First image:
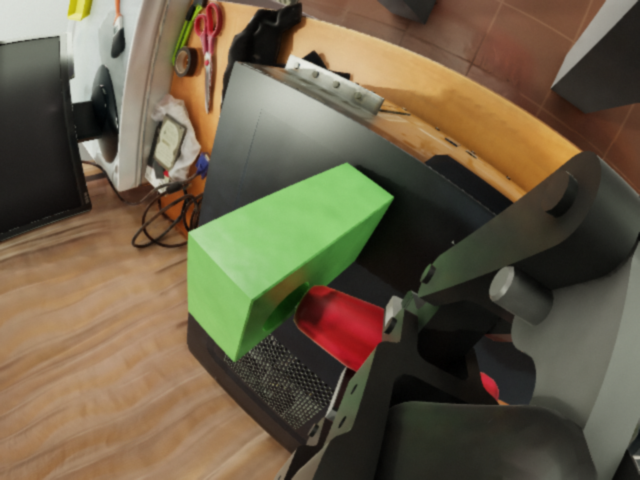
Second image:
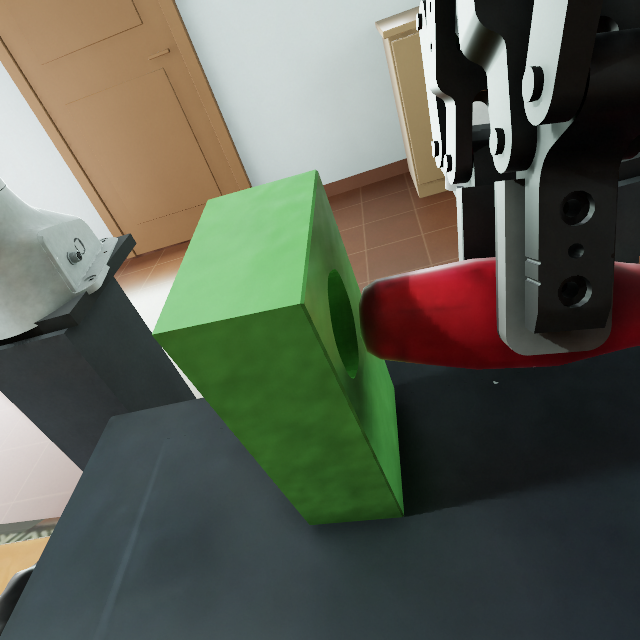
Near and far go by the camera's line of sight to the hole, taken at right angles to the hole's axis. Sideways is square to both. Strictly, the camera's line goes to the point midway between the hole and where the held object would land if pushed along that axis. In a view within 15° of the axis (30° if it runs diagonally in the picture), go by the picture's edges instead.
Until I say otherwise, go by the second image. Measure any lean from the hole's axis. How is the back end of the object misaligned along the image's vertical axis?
Tilted down
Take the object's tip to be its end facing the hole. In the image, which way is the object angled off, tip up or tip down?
Tip up
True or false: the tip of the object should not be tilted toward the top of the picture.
True
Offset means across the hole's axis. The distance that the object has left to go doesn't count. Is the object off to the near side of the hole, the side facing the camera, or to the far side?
far
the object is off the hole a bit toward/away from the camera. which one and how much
away, 6 mm
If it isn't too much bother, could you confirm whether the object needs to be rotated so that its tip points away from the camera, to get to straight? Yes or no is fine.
Yes
